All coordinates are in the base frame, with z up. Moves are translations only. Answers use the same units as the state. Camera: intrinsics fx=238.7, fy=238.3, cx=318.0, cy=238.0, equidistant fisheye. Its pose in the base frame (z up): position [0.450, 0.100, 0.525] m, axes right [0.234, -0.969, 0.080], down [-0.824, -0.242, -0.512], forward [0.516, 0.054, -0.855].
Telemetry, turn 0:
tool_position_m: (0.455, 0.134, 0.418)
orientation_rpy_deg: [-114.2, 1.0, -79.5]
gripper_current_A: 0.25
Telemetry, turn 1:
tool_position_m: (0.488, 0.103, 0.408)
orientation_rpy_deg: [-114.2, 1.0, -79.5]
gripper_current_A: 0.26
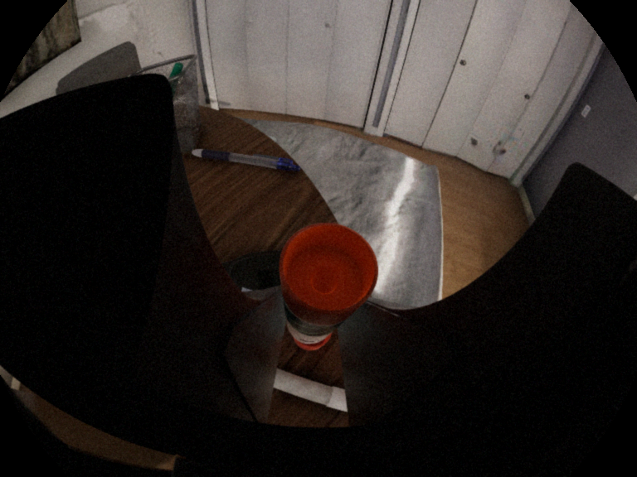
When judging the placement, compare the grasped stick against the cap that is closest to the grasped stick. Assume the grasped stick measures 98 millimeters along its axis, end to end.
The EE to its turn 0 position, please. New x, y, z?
(0.455, 0.134, 0.418)

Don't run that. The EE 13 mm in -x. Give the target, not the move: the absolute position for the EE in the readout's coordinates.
(0.475, 0.103, 0.408)

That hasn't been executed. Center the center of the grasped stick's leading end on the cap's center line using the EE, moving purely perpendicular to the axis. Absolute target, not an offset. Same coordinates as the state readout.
(0.488, 0.100, 0.408)
